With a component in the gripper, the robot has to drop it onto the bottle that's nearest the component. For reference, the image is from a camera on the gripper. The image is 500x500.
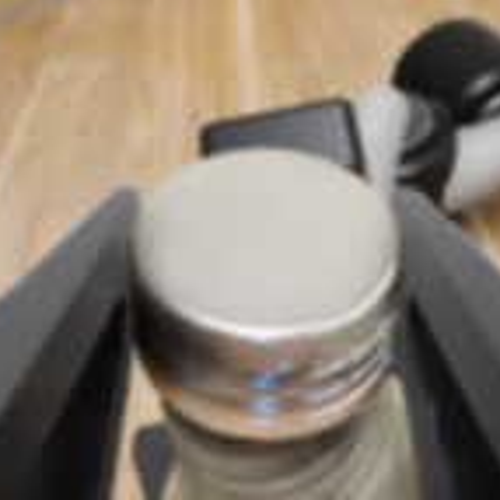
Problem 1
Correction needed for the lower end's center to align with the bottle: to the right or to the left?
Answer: Left
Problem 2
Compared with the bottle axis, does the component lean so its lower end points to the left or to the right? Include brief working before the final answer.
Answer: Lower end at [264, 315]
10 mm back along its center line: [264, 264]
If it were straight, that would be at [247, 266]
The difference has a component of 16.7 px to the right
At about 7.08 px/mm, that's 16.7 / 7.08 = 2.4 mm
Its top leans asin(2.4 / 10) = 14° that way, so its lower end points to the left
Answer: Left
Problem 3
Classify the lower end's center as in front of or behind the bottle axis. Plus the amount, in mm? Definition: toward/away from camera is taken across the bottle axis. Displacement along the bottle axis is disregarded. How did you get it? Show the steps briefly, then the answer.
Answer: Lower end at [264, 315], bottle at [255, 345]
Gap along the axis ≈ 10.2 mm
Pushed straight on, it lands at [280, 362]
Its miss has a component of 25.5 px toward the viewer
Scale that way ≈ 5.31 px/mm
Offset = 25.5 / 5.31 = 4.8 mm
Answer: 4.8 mm in front
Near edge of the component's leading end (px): [306, 435]
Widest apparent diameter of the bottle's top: 213 px
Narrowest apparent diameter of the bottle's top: 171 px
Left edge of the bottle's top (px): [155, 385]
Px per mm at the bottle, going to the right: 6.4
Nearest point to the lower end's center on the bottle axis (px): [239, 299]
